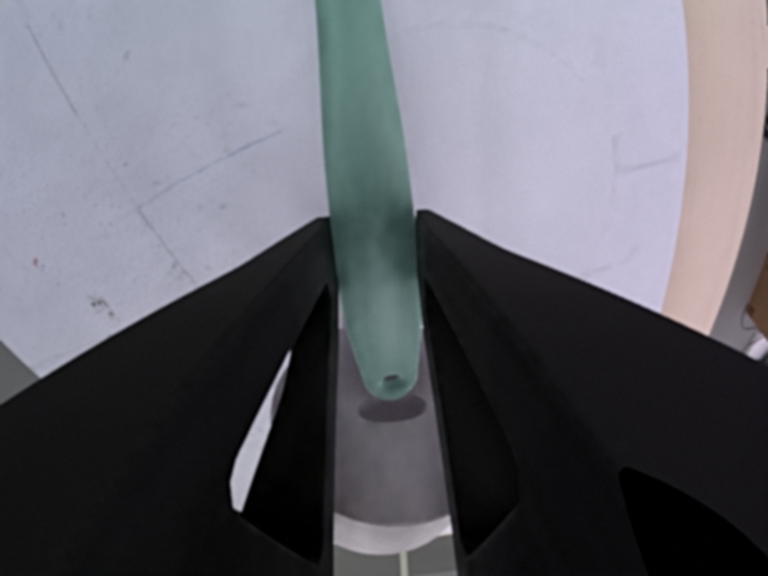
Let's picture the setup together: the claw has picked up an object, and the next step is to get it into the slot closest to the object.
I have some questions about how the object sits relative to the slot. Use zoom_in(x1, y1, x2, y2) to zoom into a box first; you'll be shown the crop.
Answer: zoom_in(330, 170, 610, 450)
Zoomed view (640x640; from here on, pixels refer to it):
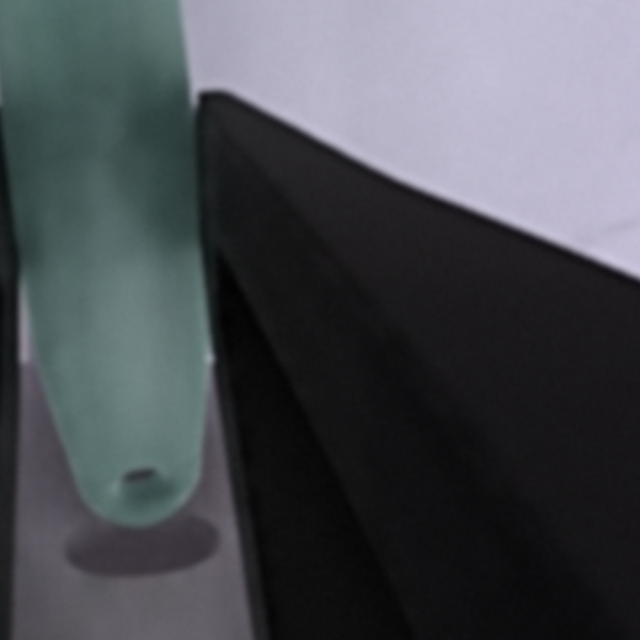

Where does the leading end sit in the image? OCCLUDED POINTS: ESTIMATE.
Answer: (143, 519)

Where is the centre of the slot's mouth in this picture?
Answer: (143, 543)

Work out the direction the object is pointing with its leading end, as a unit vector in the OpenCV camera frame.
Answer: [0.09, 0.85, 0.52]

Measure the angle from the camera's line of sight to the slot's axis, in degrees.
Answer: 32°

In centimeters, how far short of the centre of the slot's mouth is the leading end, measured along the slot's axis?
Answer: 0.23 cm

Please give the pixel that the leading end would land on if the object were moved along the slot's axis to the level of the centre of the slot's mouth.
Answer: (141, 529)

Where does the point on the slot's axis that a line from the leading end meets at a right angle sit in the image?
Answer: (145, 534)

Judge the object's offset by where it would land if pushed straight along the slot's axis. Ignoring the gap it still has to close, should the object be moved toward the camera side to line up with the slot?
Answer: Yes

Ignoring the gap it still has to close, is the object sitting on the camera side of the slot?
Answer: No

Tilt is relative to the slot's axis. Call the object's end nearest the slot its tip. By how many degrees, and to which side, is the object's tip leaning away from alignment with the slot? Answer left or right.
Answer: 12 degrees, right

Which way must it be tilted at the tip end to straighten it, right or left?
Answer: left

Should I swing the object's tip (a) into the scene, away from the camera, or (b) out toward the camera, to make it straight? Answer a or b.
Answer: a
